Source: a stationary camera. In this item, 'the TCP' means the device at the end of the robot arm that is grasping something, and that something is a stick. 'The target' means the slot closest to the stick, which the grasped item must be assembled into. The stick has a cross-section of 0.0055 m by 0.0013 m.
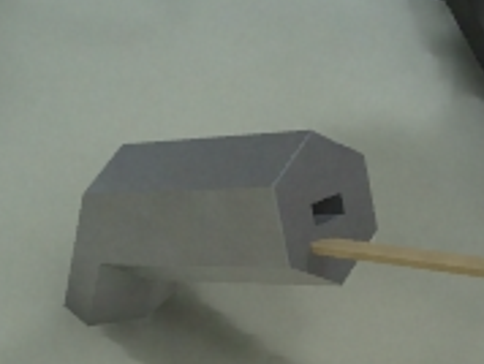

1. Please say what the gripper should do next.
Tilt the stick's rear end 5° toward the top of the picture and 5° to the far side, pivoting on its leading end. Shift the stick 0.006 m toward the top of the picture and 0.005 m to the far side. Then guide it straight in.

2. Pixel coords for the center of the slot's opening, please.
(328, 209)

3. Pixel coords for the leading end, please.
(317, 244)

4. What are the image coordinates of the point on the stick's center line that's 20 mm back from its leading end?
(397, 255)

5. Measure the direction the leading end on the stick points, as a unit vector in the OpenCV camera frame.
[-0.68, -0.14, 0.72]

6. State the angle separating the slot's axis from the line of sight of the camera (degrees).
48

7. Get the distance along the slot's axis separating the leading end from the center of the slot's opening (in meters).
0.002

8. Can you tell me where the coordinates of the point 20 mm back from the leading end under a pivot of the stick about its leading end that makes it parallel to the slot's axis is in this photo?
(404, 245)

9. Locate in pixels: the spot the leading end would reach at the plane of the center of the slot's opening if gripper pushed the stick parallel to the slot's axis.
(308, 244)

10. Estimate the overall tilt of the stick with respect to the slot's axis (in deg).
7
